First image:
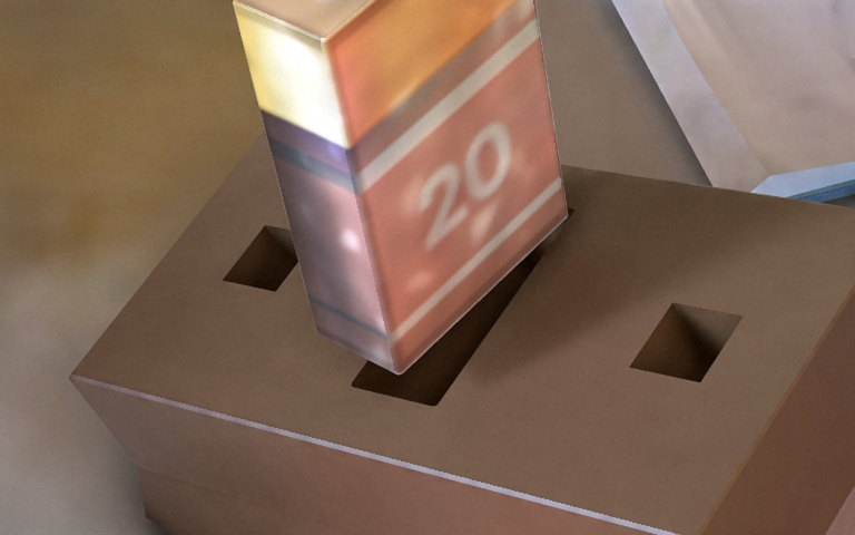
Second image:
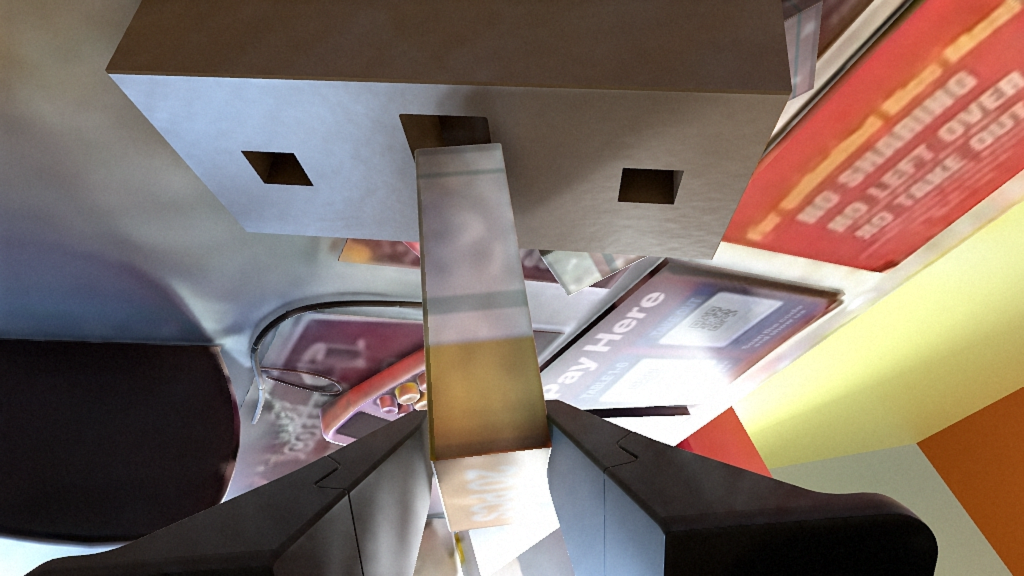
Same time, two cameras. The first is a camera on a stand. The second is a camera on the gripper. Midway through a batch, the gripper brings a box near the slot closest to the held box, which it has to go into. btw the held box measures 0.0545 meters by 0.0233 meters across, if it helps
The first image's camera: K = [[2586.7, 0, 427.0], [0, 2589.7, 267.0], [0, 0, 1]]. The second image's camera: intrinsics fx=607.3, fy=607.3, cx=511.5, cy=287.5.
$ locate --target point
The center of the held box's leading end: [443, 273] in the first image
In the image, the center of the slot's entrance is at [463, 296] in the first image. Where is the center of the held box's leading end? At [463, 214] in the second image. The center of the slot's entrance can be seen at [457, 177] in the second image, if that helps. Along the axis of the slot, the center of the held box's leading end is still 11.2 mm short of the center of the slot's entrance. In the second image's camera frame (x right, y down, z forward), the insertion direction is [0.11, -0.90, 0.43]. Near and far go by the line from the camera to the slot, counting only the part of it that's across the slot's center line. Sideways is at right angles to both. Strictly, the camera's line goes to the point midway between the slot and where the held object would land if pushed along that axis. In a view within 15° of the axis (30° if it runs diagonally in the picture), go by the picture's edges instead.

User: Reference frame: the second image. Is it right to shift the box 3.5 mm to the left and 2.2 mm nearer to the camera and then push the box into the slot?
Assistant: No. Tilt the box's rear end 11° to the left and 12° further from the camera, pivoting on its leading end. Roll it 5° anticlockwise, as seen from its rear end. Then make that move, and slide it straight in.
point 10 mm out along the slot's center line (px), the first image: [443, 264]
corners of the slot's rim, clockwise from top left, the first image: [489, 194], [576, 208], [435, 407], [349, 386]
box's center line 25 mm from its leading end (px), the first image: [425, 182]
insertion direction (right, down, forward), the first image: [0.42, 0.67, 0.61]
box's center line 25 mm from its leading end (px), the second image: [470, 280]
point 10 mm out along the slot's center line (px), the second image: [452, 204]
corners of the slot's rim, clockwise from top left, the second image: [397, 113], [487, 116], [504, 227], [435, 223]
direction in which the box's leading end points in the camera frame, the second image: [-0.12, -0.81, 0.57]
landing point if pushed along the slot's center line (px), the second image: [468, 183]
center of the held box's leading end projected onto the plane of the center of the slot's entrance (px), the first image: [466, 309]
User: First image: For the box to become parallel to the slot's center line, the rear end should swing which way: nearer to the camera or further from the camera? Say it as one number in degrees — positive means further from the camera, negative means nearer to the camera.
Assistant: 7
